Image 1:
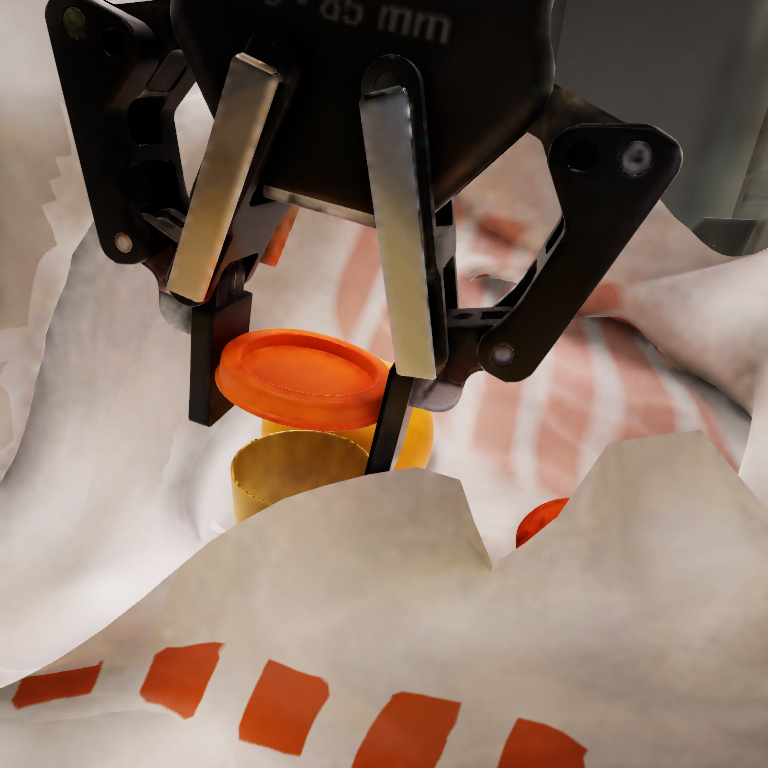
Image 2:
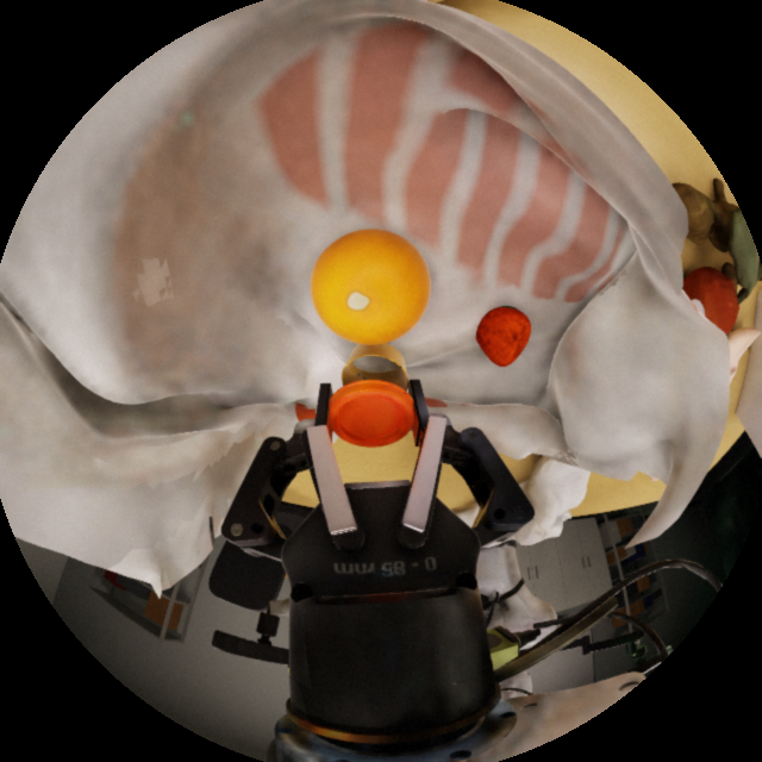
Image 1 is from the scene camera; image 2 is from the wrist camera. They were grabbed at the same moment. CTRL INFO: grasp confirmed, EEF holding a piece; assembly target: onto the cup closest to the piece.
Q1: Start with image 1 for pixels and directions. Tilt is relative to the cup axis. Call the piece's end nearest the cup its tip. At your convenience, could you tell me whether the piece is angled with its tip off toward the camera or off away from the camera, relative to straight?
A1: Away
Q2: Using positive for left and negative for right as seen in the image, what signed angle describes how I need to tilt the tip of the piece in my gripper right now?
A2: -7°
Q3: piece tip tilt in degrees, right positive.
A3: -7
